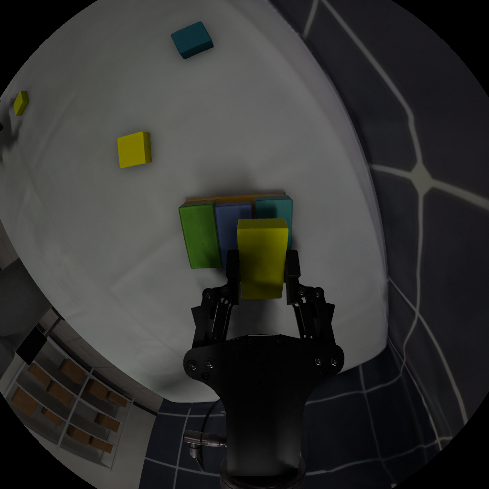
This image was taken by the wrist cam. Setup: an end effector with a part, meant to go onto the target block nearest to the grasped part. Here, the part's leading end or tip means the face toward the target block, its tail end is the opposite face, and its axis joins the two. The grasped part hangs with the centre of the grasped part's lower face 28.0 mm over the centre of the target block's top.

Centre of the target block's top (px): (236, 239)
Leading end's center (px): (261, 256)
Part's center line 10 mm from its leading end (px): (262, 265)
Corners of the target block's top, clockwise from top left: (213, 206), (252, 203), (256, 268), (222, 270)
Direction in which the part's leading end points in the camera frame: [0.03, -0.53, 0.85]
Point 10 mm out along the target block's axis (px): (235, 244)
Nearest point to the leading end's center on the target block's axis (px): (233, 255)
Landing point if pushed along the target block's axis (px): (259, 240)
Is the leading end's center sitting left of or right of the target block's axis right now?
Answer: Right
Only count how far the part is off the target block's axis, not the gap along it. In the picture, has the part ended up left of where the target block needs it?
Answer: No
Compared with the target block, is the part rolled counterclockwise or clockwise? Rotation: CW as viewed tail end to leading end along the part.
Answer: Clockwise
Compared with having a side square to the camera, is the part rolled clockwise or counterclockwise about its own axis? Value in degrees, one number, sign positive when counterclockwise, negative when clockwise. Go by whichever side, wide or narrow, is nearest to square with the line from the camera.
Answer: -4
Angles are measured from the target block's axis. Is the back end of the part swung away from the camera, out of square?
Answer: Yes
